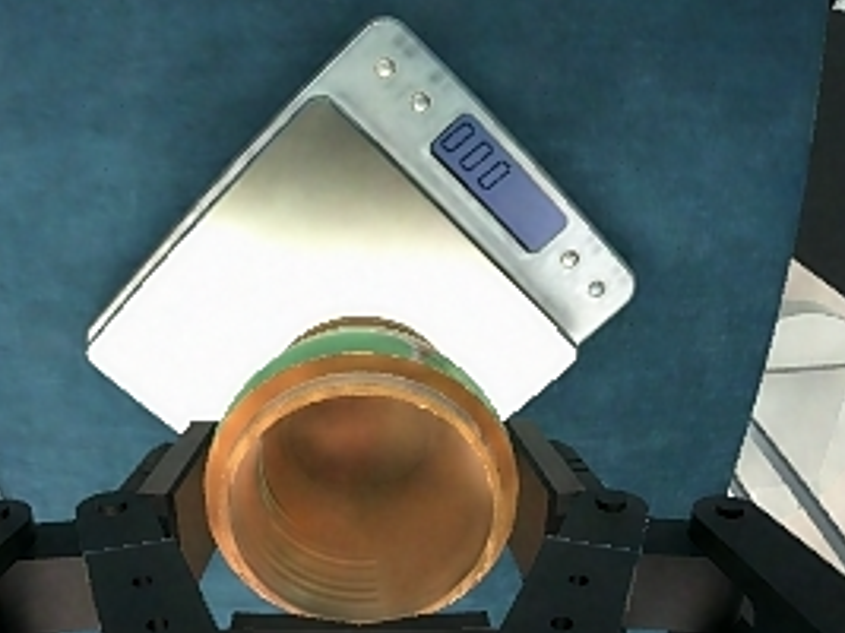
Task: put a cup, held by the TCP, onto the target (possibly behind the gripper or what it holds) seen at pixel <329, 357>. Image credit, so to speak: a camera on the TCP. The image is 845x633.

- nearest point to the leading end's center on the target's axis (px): (327, 396)
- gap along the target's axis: 19.9 mm
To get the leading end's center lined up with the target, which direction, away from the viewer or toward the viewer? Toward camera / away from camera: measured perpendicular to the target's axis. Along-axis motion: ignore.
toward
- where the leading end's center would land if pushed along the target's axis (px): (360, 370)
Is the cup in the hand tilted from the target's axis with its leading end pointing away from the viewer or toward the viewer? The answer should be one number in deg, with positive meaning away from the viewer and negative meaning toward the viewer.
+10
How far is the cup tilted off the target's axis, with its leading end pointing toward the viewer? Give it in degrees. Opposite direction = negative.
-10
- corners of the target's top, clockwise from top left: (319, 87), (587, 355), (339, 552), (77, 355)
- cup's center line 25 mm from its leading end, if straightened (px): (362, 473)
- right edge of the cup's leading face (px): (459, 412)
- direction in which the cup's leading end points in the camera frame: [0.00, -0.25, 0.97]
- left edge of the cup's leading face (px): (261, 407)
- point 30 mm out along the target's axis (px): (326, 419)
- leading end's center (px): (360, 410)
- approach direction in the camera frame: [-0.01, -0.42, 0.91]
